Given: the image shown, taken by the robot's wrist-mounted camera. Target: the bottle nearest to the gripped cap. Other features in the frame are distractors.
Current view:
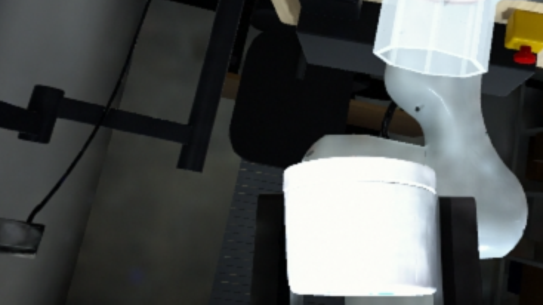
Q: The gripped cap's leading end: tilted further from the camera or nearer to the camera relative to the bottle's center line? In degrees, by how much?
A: 9 deg further
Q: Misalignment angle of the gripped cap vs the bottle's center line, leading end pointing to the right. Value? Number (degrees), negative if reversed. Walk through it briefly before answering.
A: Leading end at (359, 173)
20 mm back along its center line: (358, 276)
If it were straight, that would be at (341, 275)
The difference has a component of 17.5 px to the right
At about 5.11 px/mm, that's 17.5 / 5.11 = 3.4 mm
Its back end leans asin(3.4 / 20) = 10° that way, so its leading end points to the left
=> -10
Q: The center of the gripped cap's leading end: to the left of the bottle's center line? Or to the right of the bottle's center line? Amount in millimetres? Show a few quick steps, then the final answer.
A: Leading end at (359, 173), bottle at (430, 62)
Gap along the axis ≈ 26.1 mm
Pushed straight on, it lands at (381, 52)
Its miss has a component of 49.8 px to the left
Scale that way ≈ 4.59 px/mm
Offset = 49.8 / 4.59 = 10.8 mm
=> 10.8 mm left
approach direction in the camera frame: [0.17, -0.95, 0.26]
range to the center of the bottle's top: 13.8 cm
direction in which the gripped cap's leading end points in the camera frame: [0.00, -0.91, 0.41]
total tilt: 14 deg
